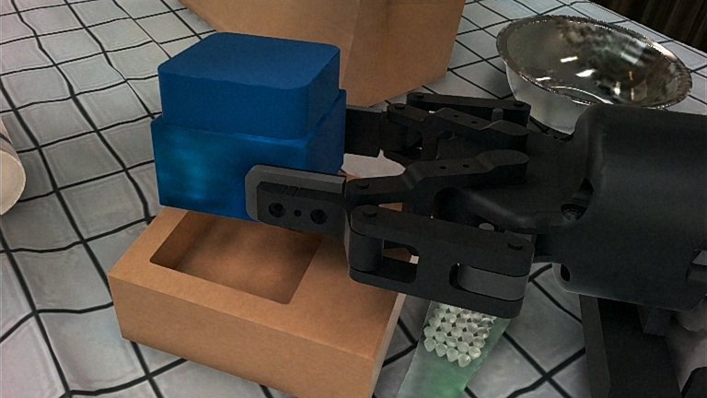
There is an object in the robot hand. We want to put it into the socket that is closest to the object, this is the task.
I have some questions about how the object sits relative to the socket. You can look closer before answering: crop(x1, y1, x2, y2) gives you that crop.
crop(50, 0, 440, 390)
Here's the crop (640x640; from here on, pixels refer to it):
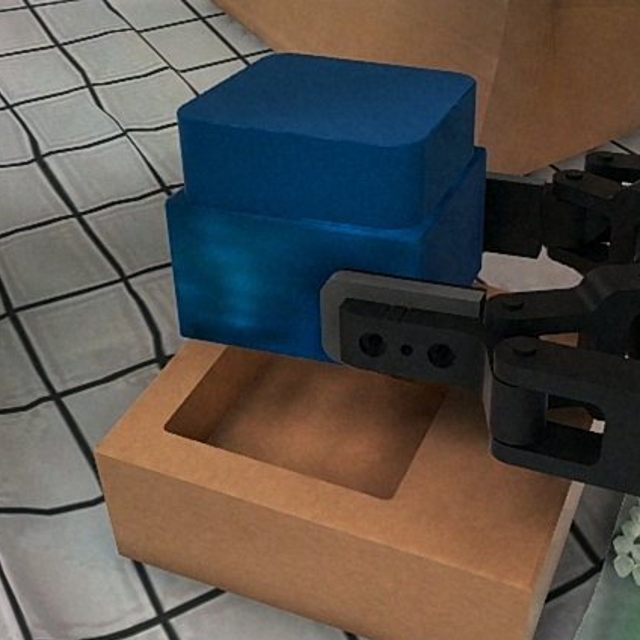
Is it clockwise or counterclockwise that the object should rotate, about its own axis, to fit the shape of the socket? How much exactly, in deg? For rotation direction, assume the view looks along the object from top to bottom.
3.5 degrees clockwise
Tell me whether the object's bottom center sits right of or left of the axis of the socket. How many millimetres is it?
5 mm right
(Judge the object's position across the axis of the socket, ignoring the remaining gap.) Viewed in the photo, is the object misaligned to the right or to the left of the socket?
Right
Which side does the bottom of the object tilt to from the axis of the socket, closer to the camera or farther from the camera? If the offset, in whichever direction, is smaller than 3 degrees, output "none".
closer
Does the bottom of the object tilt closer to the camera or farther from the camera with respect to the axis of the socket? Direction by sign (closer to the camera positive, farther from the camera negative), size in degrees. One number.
11.2
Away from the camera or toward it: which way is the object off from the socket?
away
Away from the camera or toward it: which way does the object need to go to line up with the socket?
toward
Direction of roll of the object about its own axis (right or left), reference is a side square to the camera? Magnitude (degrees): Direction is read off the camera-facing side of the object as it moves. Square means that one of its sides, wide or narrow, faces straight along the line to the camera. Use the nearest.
21.8 degrees left
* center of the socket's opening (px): x=327, y=383
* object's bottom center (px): x=341, y=299
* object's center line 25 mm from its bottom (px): x=339, y=214
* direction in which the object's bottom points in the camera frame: [-0.05, 0.87, 0.50]
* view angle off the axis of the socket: 45.8 degrees
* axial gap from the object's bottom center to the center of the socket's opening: 23 mm
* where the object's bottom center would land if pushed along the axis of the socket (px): x=342, y=360
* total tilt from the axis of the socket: 11.2 degrees
